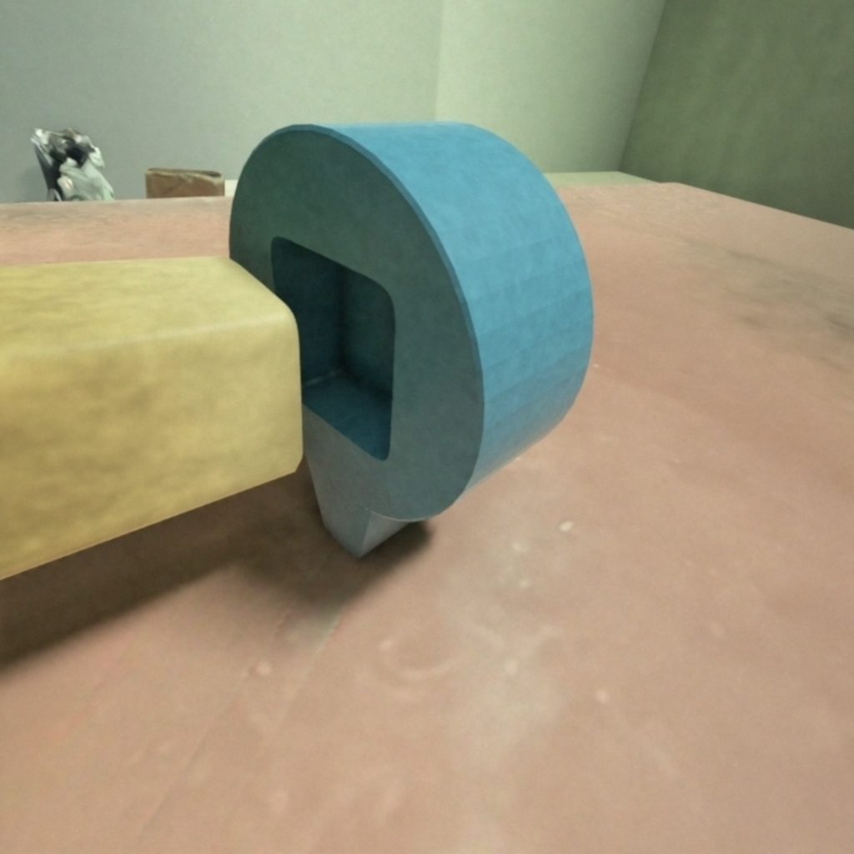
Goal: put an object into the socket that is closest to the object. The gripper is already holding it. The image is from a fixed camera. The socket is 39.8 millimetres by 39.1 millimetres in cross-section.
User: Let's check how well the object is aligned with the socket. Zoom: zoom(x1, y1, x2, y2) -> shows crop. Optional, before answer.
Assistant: zoom(0, 60, 470, 530)
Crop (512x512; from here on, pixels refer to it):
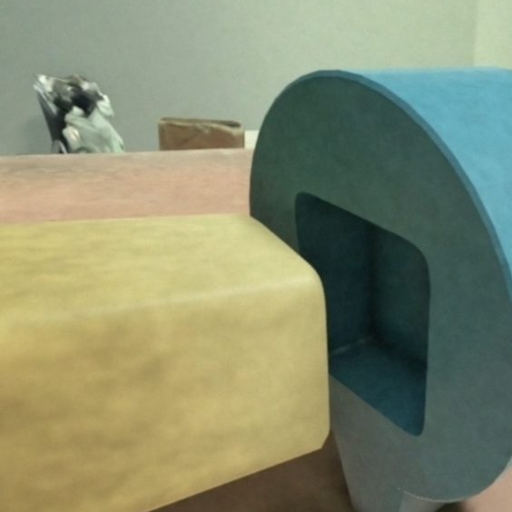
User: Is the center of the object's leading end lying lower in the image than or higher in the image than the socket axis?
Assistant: higher
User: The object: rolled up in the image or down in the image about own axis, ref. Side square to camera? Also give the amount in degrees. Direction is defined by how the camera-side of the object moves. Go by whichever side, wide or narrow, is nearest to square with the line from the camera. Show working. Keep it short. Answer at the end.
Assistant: Across its leading end, its midline runs from (286, 237) to (298, 403)
Square to the camera, that would run from (269, 235) to (315, 416)
So it's rolled about 29° down in the image
So: down, 29 degrees
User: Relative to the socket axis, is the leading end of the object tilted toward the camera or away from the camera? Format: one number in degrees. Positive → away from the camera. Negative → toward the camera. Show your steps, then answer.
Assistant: If it were straight, the object would be seen about 66° from end-on
It's seen about 72° from end-on
Its rear end leans 72 - 66 = 6° away from the camera, so its leading end points toward the camera
So: -6
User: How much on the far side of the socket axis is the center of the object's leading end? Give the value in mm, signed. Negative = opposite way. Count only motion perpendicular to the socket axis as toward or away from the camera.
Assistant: 12.0
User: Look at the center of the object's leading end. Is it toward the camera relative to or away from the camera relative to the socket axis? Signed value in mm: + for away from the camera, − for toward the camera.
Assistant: 12.0
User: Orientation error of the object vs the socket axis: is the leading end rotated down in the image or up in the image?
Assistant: down
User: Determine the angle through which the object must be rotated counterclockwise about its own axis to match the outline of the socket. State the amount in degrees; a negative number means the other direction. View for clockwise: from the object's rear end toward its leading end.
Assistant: -1
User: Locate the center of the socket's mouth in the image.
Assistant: (358, 317)
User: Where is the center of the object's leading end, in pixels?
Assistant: (293, 328)
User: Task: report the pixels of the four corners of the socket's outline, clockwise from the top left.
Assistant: (290, 184), (431, 249), (424, 446), (311, 361)
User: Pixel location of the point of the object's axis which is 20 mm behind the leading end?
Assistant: (184, 349)
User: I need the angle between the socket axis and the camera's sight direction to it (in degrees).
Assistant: 59 degrees
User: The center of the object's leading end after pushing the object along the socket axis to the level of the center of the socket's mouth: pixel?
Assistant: (326, 316)
